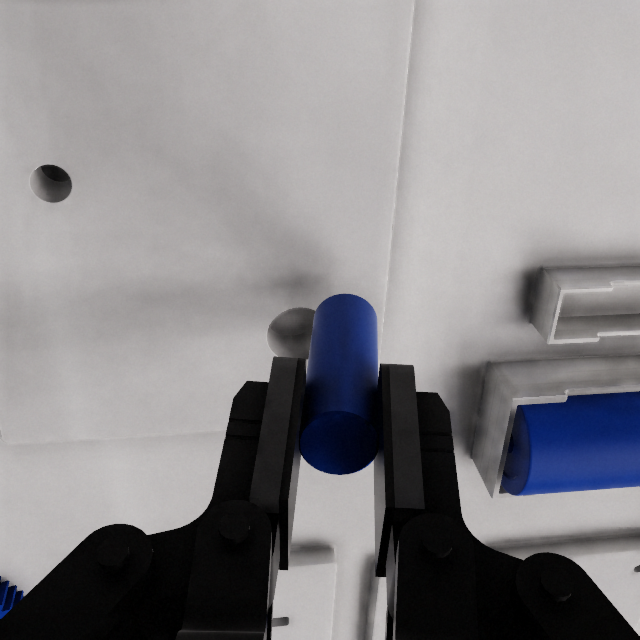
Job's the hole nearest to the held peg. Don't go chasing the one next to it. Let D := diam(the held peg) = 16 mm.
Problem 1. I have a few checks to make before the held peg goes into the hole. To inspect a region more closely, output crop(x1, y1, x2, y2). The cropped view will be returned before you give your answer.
crop(170, 190, 500, 520)
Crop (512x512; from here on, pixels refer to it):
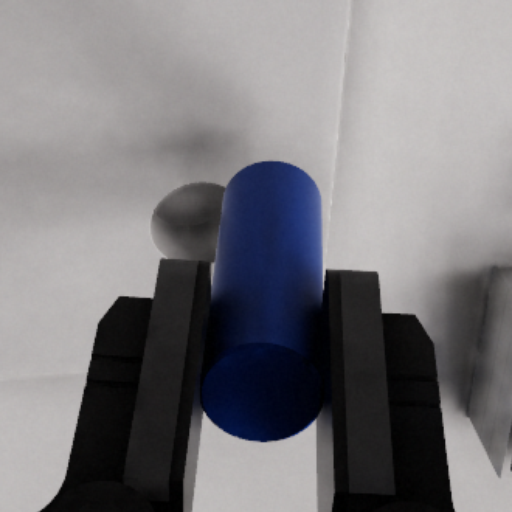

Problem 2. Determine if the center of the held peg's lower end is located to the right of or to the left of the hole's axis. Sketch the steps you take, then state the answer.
Leading end at [272, 202], hole at [198, 225]
Gap along the axis ≈ 11.9 mm
Pushed straight in, it lands at [259, 168]
Its miss has a component of 74.7 px right
Scale that way ≈ 5.8 px/mm
Offset = 74.7 / 5.8 = 12.9 mm
Answer: right

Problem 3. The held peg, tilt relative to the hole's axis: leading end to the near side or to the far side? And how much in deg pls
far side, 4 deg

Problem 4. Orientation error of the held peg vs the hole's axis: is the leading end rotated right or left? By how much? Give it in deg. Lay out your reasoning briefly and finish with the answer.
Leading end at [272, 202]
30 mm back along its center line: [266, 309]
If it were straight, that would be at [311, 309]
The difference has a component of 43.1 px left
At about 7.12 px/mm, that's 43.1 / 7.12 = 6.1 mm
Its rear end leans asin(6.1 / 30) = 12° that way, so its leading end points right
Answer: right, 12 deg

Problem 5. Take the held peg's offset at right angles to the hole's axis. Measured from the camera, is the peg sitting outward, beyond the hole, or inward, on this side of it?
Inward

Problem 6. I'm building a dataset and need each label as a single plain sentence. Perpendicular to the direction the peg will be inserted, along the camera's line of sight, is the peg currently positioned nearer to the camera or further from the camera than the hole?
It is positioned nearer to the camera.

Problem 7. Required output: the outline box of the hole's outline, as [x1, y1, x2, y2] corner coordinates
[150, 183, 246, 265]

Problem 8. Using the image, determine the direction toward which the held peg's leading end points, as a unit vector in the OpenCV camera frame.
[0.06, -0.50, 0.87]
